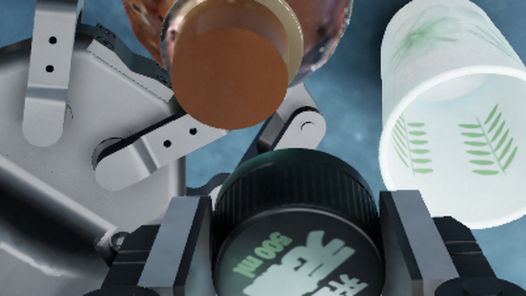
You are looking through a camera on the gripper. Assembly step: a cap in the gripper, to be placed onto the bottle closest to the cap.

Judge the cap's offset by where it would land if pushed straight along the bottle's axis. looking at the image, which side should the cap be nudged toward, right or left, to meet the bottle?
left
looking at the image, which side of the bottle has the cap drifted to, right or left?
right
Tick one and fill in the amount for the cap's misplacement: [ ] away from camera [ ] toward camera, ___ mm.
Away from camera, 12 mm
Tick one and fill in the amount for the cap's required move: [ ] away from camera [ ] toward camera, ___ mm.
Toward camera, 12 mm
